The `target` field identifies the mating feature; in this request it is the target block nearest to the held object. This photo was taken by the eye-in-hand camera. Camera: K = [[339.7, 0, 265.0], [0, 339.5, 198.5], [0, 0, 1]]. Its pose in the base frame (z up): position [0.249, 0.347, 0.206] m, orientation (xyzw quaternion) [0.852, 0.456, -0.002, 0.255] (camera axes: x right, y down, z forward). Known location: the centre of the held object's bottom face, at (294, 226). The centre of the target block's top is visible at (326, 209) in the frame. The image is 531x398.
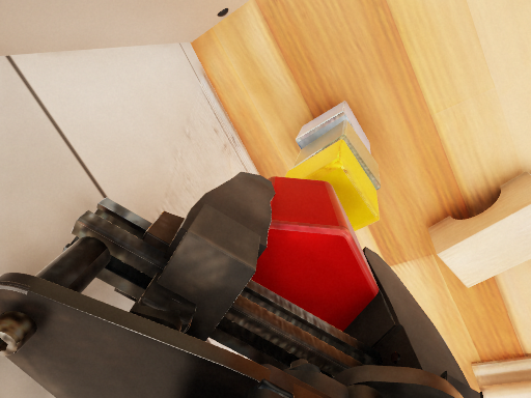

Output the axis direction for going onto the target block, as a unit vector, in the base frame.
[0.00, 0.00, -1.00]
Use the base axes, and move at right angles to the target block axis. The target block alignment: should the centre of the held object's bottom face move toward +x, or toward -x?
+x
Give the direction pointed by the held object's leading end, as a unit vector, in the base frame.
[-0.01, -0.21, -0.98]
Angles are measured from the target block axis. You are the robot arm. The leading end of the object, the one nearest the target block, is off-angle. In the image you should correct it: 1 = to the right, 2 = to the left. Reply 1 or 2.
1
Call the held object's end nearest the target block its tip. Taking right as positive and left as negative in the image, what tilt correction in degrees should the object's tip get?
9°
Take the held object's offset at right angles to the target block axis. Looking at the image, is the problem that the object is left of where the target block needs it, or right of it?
It's left of it.
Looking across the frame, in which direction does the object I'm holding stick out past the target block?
To the left.
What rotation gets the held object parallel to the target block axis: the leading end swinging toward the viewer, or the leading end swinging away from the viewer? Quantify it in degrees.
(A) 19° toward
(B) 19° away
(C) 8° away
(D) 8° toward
D
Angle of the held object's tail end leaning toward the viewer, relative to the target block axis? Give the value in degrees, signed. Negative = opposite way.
8
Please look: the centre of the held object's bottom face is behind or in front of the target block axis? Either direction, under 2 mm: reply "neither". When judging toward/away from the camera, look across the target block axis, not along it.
Behind
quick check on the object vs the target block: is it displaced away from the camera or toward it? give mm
away from the camera, 5.7 mm
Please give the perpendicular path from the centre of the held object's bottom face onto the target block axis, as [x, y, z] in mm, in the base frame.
[3.1, 11.0, 0.0]
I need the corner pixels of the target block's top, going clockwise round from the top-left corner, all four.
(273, 198), (340, 159), (380, 221), (313, 251)
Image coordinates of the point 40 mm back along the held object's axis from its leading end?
(297, 289)
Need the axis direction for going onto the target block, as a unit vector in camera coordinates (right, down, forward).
[0.24, -0.43, 0.87]
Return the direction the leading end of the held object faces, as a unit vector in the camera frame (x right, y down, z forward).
[0.06, -0.34, 0.94]
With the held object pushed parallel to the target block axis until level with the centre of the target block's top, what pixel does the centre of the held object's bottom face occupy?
(298, 215)
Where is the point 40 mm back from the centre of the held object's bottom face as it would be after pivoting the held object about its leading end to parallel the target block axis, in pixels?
(270, 300)
